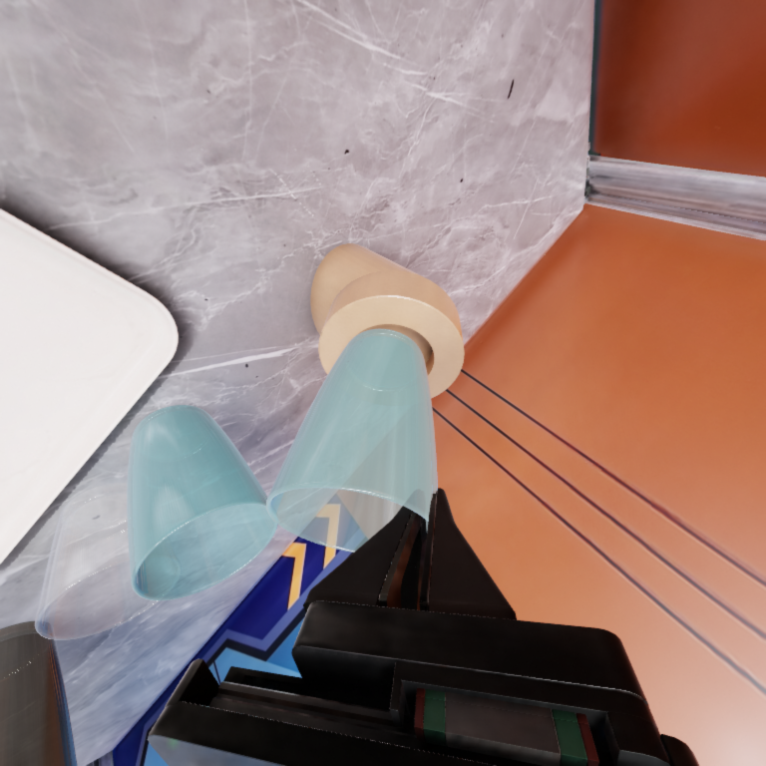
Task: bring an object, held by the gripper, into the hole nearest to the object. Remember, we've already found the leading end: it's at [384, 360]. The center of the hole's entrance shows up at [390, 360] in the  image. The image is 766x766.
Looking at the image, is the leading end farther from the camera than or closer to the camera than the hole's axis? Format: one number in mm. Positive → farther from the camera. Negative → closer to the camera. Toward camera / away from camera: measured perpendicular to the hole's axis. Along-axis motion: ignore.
-7.6
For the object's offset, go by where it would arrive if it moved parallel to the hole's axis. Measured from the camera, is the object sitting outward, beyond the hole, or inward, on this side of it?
Inward
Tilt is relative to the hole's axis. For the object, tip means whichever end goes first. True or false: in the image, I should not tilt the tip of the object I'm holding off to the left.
False
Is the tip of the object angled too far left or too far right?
Too far right
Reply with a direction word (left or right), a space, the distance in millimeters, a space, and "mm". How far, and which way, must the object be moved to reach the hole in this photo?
right 4.2 mm
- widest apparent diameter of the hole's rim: 87 px
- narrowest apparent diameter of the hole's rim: 65 px
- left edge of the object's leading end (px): [345, 354]
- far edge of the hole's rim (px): [386, 389]
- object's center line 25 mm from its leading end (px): [379, 386]
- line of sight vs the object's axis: 43°
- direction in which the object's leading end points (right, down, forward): [0.14, -0.72, 0.68]
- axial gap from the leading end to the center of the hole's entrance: 9.4 mm
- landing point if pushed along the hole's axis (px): [385, 351]
